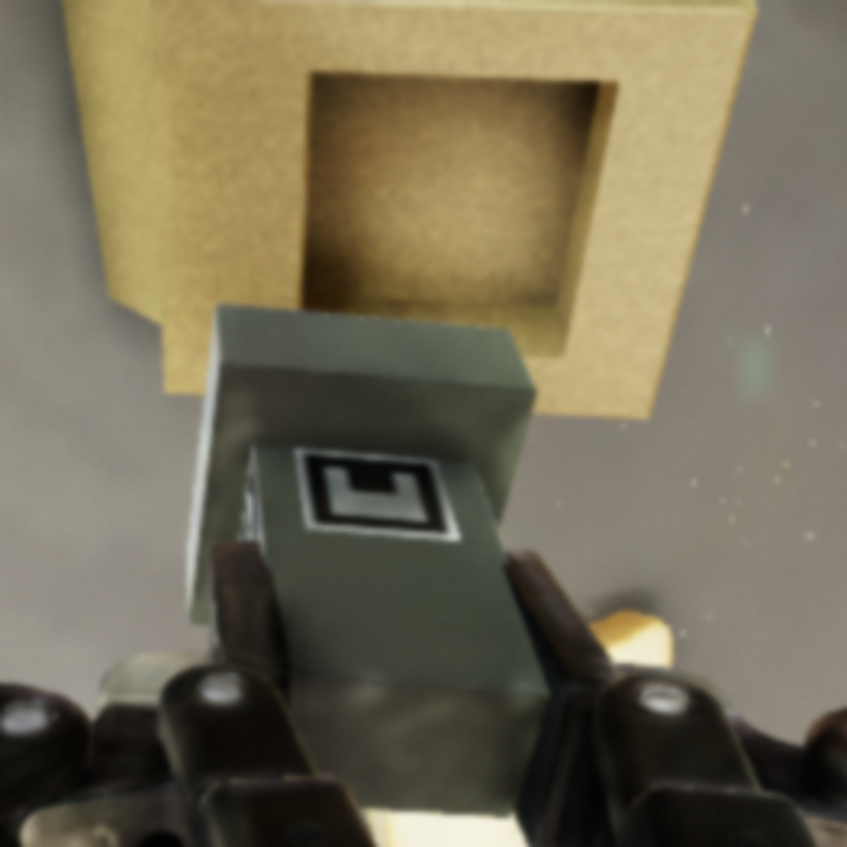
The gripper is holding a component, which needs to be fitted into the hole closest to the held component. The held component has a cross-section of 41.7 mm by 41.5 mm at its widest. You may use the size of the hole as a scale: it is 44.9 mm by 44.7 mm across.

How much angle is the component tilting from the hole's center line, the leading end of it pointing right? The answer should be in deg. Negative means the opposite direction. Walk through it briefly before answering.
Leading end at (339, 447)
50 mm back along its center line: (381, 655)
If it were straight, that would be at (321, 682)
The difference has a component of 59.8 px right
At about 8.33 px/mm, that's 59.8 / 8.33 = 7.2 mm
Its back end leans asin(7.2 / 50) = 8° that way, so its leading end points left
Final answer: -8
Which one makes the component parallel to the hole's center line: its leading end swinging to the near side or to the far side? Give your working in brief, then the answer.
If it were straight, the component would be seen about 34° from end-on
It's seen about 30° from end-on
Its back end leans 34 - 30 = 4° to the near side, so its leading end points to the far side
Final answer: Near side
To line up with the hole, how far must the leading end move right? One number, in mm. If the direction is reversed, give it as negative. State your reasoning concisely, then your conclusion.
Leading end at (339, 447), hole at (443, 223)
Gap along the axis ≈ 35.5 mm
Pushed straight in, it lands at (348, 325)
Its miss has a component of 91.7 px left
Scale that way ≈ 6.26 px/mm
Offset = 91.7 / 6.26 = 14.6 mm
Final answer: +14.6
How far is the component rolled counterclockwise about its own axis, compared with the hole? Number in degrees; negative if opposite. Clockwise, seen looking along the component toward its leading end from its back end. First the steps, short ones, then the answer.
Across its leading end, its midline runs from (200, 436) to (476, 458)
Matched to the hole, that would run from (199, 449) to (479, 445)
So it's rolled about 6° clockwise
Final answer: -6
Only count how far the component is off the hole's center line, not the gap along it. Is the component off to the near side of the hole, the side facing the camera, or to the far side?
far
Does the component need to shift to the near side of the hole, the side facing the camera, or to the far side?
near
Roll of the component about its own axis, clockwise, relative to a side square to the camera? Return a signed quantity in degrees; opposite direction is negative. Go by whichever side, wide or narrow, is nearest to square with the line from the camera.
+20
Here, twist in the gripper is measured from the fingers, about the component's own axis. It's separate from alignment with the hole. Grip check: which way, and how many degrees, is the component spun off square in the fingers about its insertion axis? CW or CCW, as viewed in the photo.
CW 3°
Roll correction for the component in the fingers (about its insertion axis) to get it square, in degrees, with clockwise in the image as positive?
-3°
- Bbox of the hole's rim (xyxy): [295, 70, 620, 358]
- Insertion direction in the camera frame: [0.12, -0.70, 0.70]
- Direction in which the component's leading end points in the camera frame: [-0.02, -0.64, 0.77]
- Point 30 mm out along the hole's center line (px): (446, 321)
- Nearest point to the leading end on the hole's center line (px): (446, 341)
